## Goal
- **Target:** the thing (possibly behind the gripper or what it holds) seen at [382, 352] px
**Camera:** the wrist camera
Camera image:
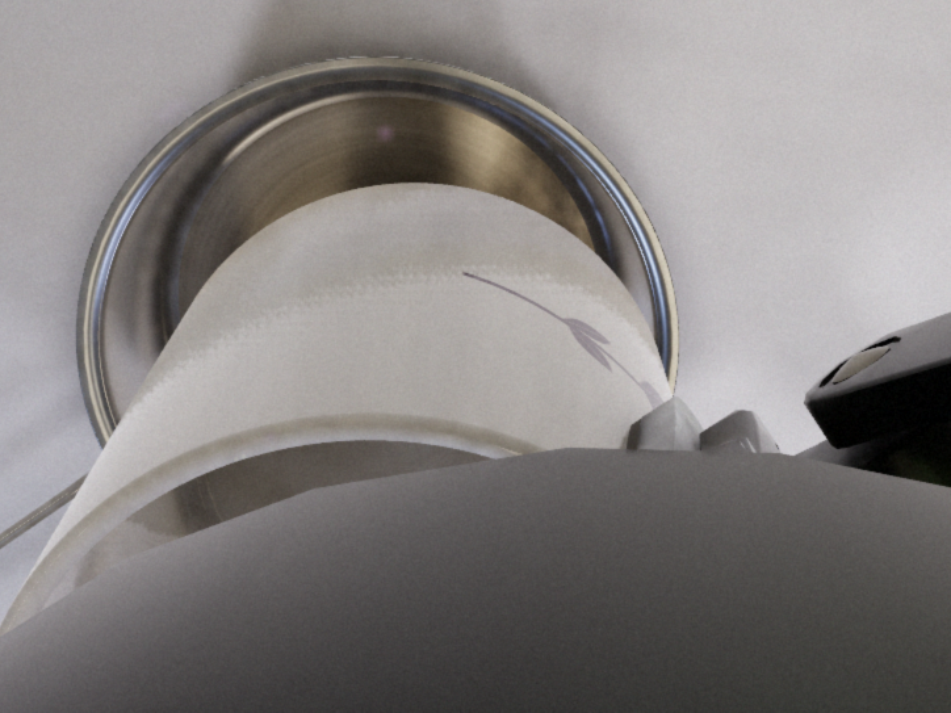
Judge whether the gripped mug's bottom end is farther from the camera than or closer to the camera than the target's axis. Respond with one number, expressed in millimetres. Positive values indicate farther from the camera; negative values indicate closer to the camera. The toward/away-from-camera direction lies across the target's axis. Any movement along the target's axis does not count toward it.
9.3
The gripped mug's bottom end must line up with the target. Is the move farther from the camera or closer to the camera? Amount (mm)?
closer, 9.3 mm
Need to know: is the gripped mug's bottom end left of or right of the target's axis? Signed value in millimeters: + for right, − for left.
7.4
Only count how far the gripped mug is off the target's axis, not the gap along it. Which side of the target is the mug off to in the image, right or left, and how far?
Right, 7.4 mm
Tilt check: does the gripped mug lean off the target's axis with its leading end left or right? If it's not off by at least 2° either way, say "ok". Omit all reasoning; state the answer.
ok
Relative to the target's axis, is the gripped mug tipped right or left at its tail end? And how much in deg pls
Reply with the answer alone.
0°
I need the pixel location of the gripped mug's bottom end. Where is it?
(417, 427)
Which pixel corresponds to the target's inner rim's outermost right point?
(659, 390)
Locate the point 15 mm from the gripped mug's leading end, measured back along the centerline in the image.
(412, 464)
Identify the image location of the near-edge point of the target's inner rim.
(422, 76)
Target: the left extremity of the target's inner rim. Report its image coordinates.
(93, 313)
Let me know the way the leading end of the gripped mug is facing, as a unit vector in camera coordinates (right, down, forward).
[-0.07, -0.25, 0.97]
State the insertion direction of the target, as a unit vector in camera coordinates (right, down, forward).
[-0.08, -0.26, 0.96]
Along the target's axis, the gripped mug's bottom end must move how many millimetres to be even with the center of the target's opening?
7.0 mm
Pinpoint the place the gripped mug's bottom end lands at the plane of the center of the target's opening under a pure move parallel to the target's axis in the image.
(419, 410)
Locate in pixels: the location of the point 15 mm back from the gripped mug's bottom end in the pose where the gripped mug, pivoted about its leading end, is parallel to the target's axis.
(413, 465)
